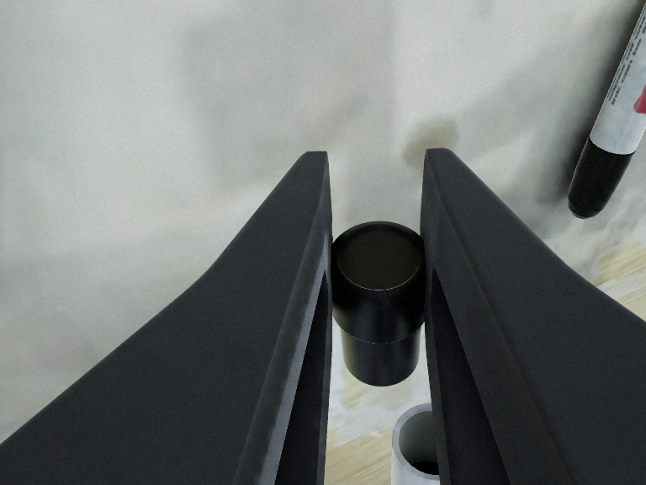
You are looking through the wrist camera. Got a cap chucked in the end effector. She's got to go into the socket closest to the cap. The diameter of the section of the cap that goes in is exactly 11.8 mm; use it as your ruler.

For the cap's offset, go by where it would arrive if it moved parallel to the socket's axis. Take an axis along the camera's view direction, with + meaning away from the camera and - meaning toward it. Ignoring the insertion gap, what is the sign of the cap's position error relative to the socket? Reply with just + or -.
+
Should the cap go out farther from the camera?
No
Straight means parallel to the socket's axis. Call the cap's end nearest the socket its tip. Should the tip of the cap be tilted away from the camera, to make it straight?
No
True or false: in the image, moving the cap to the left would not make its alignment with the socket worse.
False
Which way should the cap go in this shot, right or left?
It should go right.
